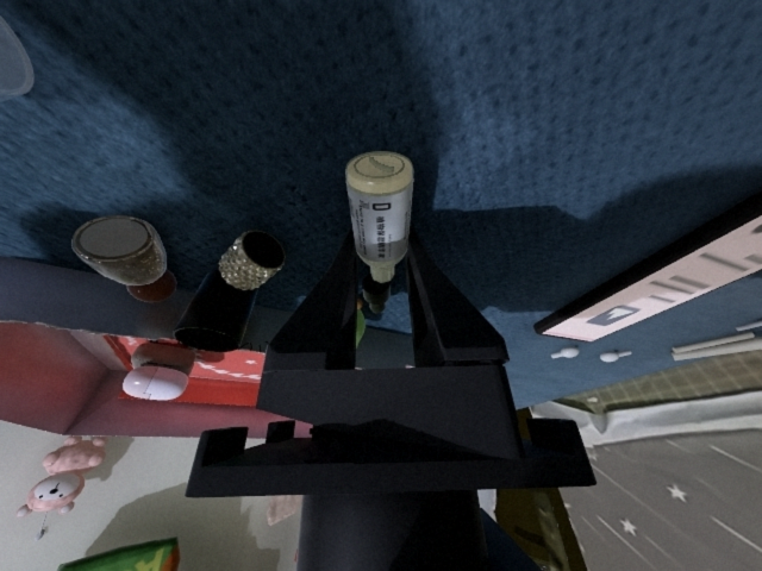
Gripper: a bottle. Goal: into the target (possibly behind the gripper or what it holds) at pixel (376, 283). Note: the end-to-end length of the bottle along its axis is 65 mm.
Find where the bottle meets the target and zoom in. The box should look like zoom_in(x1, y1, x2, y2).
zoom_in(320, 200, 460, 340)
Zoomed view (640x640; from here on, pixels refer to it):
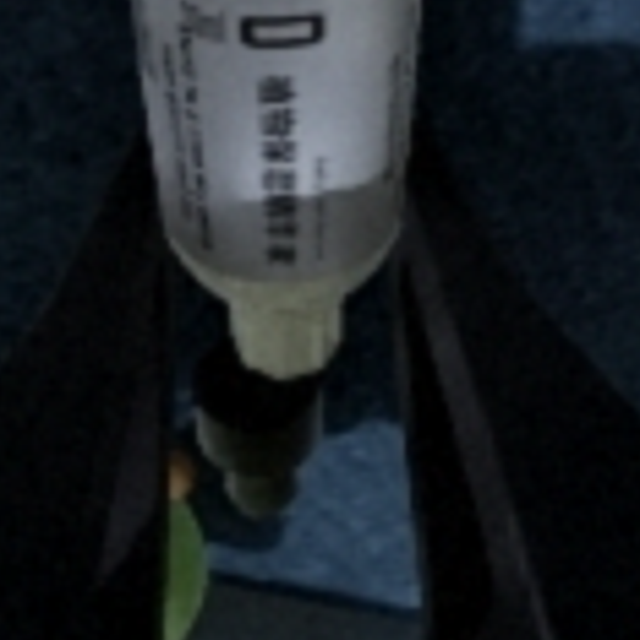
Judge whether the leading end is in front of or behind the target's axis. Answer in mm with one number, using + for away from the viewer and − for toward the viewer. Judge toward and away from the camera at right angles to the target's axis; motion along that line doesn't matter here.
-2.5
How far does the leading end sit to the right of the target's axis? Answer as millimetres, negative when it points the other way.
4.4
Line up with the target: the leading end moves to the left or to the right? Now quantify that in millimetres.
4.4 mm left
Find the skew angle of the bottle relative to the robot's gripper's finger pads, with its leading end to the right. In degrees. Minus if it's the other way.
0
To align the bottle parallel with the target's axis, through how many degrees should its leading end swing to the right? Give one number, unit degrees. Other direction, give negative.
0
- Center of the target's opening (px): (256, 380)
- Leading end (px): (286, 338)
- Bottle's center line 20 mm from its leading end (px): (282, 225)
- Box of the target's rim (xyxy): [201, 339, 311, 424]
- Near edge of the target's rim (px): (258, 424)
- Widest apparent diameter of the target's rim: 110 px
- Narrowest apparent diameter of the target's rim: 85 px
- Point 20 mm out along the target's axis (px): (248, 281)
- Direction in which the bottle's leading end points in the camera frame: [0.03, 0.63, 0.78]
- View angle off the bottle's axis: 41°
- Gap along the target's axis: 11.5 mm
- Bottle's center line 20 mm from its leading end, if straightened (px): (282, 226)
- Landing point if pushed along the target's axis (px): (288, 392)
